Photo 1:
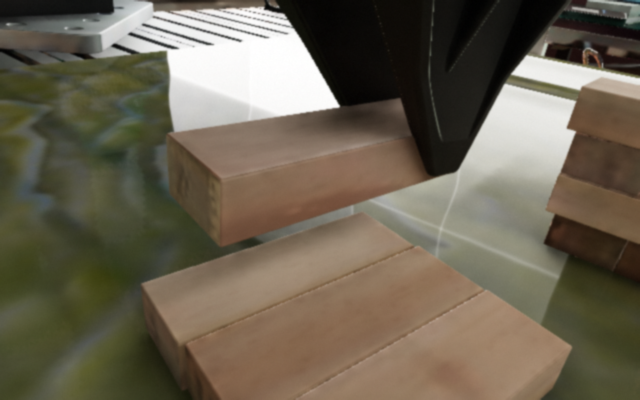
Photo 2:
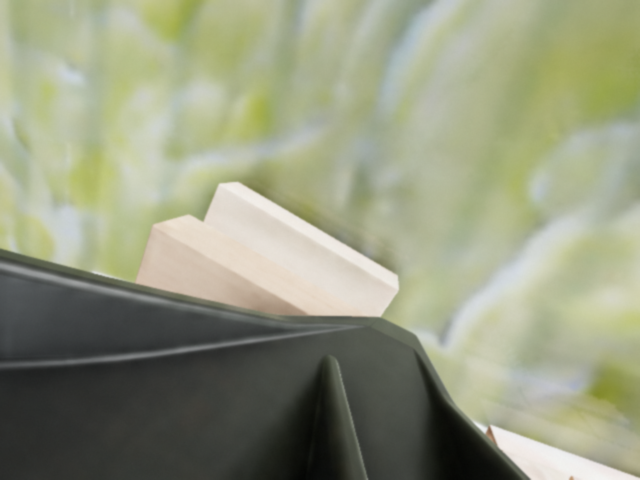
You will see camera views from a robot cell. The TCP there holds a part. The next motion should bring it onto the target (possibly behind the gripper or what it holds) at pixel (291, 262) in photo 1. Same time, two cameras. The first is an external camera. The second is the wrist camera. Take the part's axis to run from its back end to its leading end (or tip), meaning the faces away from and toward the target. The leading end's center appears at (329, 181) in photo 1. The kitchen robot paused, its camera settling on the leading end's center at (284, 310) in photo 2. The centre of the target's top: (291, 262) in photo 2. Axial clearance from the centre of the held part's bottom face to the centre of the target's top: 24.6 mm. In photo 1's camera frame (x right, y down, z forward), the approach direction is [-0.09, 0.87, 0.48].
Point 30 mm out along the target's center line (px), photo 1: (298, 163)
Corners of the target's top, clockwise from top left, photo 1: (138, 282), (362, 209), (416, 246), (177, 347)
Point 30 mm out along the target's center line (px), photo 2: (258, 295)
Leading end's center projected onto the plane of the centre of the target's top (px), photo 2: (306, 280)
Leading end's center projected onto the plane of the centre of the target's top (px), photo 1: (320, 259)
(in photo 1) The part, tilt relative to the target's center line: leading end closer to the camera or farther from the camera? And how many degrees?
0°
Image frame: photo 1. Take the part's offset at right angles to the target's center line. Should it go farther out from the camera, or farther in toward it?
Farther in toward the camera, 2 mm.
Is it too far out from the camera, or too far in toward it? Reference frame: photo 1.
Too far out from the camera, 2 mm.
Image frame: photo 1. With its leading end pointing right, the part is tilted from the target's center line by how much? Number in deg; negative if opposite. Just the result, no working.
-1
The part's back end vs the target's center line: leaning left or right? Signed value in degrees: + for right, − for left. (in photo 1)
+1
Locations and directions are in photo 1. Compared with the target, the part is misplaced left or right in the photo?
Right
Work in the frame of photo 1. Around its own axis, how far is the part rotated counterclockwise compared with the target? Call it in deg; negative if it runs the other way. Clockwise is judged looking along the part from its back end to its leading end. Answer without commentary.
+2
